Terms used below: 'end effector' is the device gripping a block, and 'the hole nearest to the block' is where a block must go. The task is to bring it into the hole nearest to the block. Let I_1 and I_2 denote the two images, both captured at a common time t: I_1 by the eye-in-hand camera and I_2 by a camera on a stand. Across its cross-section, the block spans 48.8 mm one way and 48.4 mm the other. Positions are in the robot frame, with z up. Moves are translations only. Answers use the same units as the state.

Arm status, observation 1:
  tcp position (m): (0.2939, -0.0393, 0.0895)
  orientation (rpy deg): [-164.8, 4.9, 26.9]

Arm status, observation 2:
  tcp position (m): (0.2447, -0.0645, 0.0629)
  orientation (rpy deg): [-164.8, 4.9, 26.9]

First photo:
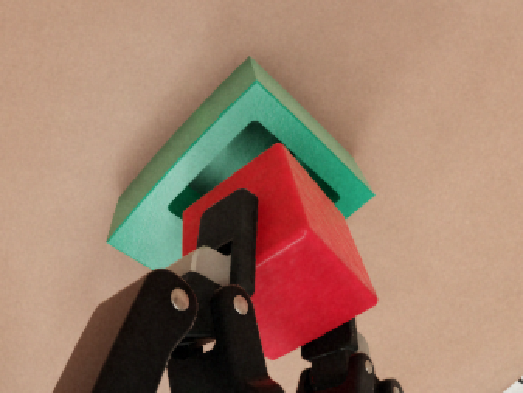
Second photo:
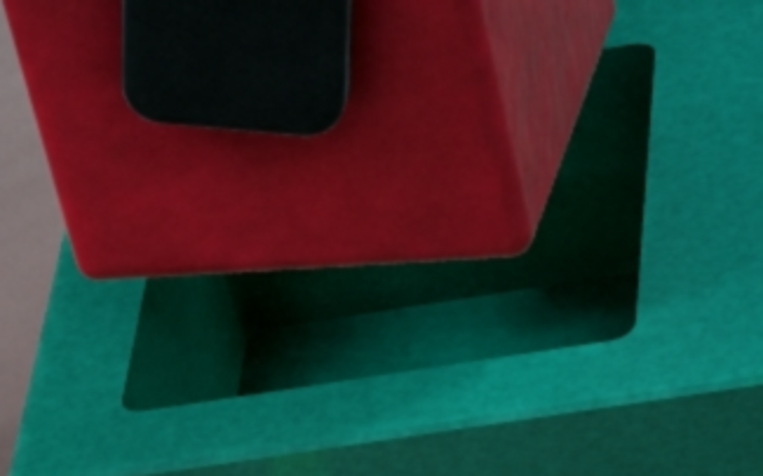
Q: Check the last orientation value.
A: [-164.8, 4.9, 26.9]
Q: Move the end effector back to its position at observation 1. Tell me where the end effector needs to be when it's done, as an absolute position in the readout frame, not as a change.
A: (0.2939, -0.0393, 0.0895)
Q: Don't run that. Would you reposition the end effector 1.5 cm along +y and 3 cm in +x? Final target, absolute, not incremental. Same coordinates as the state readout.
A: (0.2747, -0.0495, 0.0629)
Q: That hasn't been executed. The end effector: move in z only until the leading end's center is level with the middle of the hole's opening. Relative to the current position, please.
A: (0.0000, 0.0000, -0.0081)
